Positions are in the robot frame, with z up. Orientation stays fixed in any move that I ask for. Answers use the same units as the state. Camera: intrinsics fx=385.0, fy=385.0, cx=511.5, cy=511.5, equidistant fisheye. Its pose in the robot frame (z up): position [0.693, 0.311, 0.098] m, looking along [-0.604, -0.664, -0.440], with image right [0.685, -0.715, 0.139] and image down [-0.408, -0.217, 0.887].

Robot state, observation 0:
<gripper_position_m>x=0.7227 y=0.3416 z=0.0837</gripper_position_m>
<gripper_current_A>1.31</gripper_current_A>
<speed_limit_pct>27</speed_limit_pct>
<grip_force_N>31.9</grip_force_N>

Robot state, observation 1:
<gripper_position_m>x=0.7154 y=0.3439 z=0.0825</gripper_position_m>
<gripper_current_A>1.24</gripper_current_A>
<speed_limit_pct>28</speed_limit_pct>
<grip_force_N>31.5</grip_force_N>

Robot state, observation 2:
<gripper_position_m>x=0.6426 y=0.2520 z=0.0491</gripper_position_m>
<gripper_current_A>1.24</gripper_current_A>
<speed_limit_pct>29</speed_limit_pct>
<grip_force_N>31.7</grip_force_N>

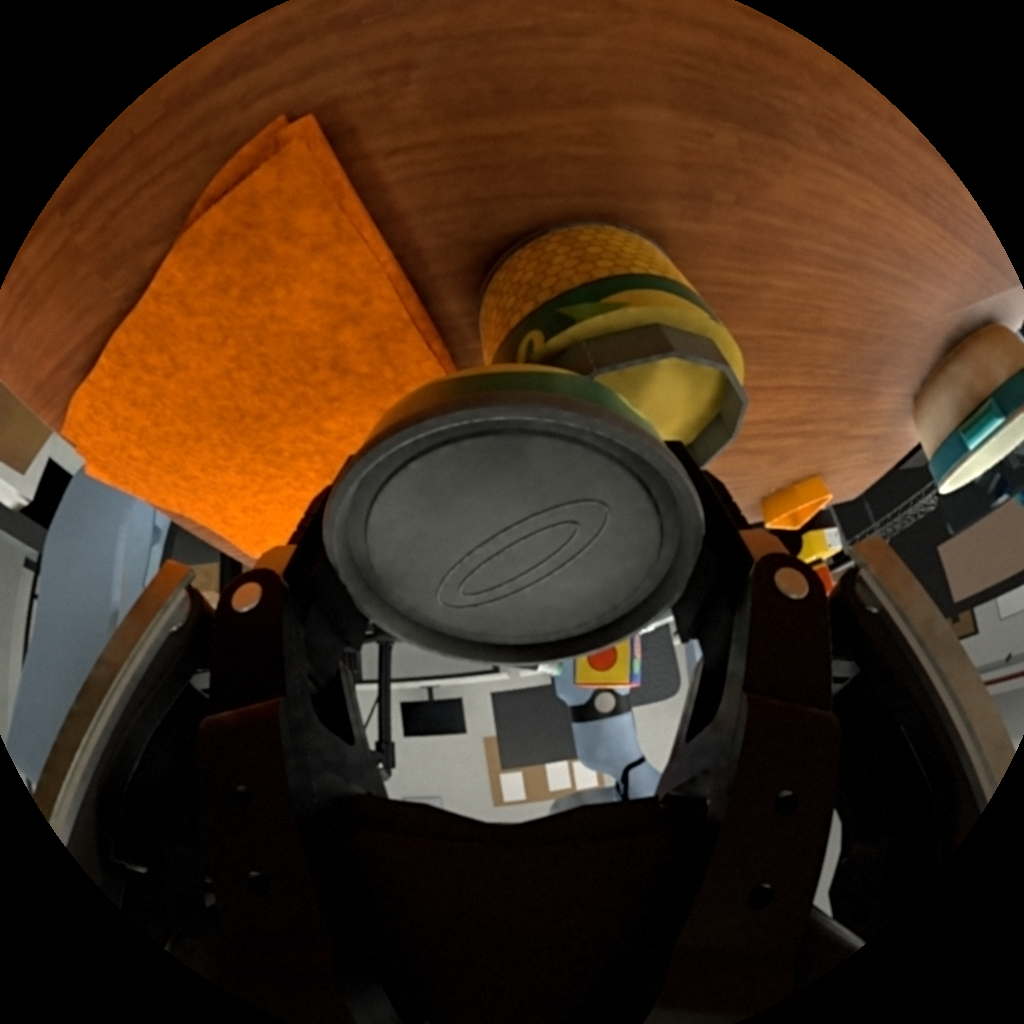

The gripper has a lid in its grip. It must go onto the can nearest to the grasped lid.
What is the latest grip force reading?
31.7 N

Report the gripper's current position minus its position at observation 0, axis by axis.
x=-0.0801 y=-0.0896 z=-0.0346

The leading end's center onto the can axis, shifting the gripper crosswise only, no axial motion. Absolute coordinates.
x=0.6630 y=0.2291 z=0.0491
